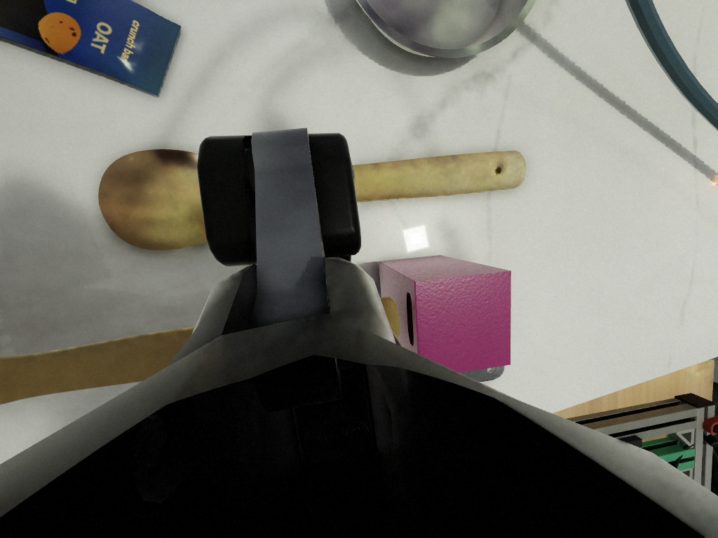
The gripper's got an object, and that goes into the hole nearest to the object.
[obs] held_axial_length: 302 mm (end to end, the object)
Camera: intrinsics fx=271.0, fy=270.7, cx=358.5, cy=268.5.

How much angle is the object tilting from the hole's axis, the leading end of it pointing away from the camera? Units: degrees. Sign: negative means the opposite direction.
-2
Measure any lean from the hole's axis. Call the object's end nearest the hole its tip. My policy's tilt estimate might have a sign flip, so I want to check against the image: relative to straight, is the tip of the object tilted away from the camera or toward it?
The tip is tilted toward the camera.
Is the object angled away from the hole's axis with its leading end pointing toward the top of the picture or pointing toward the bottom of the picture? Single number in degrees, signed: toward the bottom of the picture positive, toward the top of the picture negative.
-1
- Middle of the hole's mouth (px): (409, 319)
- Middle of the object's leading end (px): (398, 319)
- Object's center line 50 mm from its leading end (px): (300, 334)
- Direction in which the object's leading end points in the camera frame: [0.99, -0.13, 0.09]
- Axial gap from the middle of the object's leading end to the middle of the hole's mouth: 5.0 mm
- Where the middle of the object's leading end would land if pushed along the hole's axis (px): (407, 318)
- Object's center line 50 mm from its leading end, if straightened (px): (299, 331)
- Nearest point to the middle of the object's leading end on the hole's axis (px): (400, 320)
